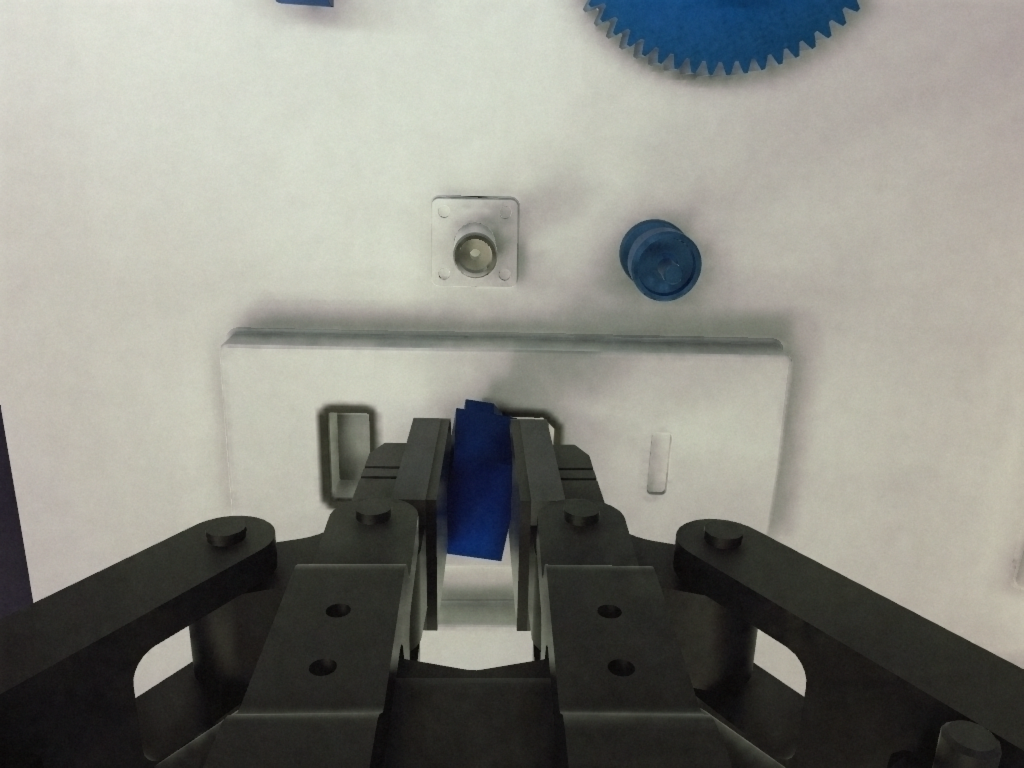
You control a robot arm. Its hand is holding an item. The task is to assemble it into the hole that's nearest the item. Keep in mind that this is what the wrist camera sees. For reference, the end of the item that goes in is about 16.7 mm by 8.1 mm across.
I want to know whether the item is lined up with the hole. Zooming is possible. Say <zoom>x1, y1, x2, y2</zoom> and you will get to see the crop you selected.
<zoom>360, 270, 640, 550</zoom>
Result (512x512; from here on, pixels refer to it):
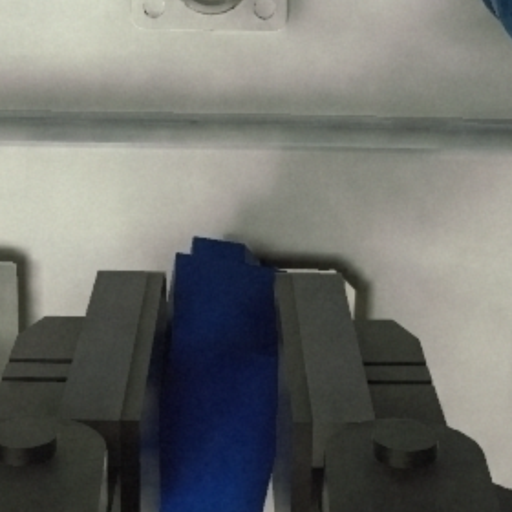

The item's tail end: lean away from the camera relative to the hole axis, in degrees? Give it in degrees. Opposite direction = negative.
9

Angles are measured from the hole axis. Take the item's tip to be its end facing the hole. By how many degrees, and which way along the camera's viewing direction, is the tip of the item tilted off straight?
9° toward the camera

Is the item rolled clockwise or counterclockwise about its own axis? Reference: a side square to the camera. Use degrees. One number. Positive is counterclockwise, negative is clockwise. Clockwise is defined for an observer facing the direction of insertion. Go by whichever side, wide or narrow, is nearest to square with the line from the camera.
-10

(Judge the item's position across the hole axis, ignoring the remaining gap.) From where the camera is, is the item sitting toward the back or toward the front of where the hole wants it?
front

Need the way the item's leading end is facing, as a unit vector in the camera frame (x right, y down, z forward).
[-0.04, -0.46, 0.89]

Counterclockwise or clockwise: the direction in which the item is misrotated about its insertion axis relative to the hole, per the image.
clockwise

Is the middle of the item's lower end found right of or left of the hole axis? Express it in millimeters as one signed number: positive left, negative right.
9.9

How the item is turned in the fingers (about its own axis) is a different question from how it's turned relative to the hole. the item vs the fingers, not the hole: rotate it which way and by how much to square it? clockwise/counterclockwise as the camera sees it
counterclockwise, 9°

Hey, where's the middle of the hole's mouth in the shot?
(304, 350)

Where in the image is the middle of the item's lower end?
(215, 305)

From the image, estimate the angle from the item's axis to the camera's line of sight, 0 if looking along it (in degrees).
31 degrees

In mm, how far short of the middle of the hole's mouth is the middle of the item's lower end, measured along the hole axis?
3.3 mm

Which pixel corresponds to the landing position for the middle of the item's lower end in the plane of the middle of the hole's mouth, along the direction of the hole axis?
(215, 294)

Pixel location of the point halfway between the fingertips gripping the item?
(218, 388)

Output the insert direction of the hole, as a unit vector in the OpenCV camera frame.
[-0.03, -0.32, 0.95]
